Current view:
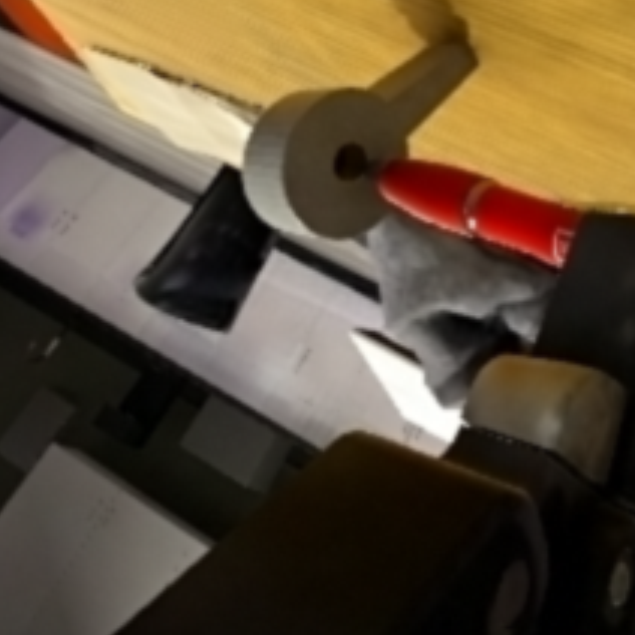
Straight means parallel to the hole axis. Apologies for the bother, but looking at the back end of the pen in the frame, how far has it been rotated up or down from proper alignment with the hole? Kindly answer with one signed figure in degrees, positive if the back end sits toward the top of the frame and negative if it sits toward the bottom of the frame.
-6°
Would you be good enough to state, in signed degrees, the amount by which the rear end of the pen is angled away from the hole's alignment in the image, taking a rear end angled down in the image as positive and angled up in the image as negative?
+6°
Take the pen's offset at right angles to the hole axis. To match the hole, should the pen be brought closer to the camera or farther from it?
Farther
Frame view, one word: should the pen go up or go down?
up
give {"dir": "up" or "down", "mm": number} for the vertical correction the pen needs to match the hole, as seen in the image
{"dir": "up", "mm": 1}
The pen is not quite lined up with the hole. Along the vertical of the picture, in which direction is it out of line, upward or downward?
Downward
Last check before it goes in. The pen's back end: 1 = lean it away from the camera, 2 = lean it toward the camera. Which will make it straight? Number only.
1
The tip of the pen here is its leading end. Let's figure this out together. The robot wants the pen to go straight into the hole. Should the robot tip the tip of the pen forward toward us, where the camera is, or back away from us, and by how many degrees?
Forward toward us, 3 degrees.
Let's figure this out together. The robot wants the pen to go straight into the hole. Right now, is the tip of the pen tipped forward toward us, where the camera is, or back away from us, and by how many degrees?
Back away from us, 3 degrees.
